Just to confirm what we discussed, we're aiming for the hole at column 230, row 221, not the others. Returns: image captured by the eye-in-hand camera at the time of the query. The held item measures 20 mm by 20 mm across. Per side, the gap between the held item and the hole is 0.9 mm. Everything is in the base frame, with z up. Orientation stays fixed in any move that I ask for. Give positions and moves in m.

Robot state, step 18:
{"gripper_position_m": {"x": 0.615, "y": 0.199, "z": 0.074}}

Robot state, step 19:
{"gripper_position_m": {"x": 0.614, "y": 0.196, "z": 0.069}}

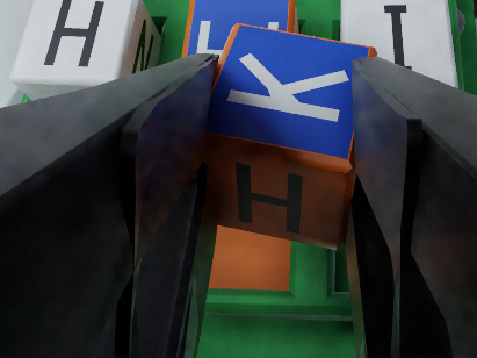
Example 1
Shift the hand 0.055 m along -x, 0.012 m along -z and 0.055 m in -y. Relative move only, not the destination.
{"x": -0.055, "y": -0.055, "z": -0.012}
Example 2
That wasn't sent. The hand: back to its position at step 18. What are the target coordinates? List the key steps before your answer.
Now at {"x": 0.614, "y": 0.196, "z": 0.069}
Move by {"x": 0.001, "y": 0.003, "z": 0.005}
x: 0.614 + 0.001 = 0.615
y: 0.196 + 0.003 = 0.199
z: 0.069 + 0.005 = 0.074
=> {"x": 0.615, "y": 0.199, "z": 0.074}
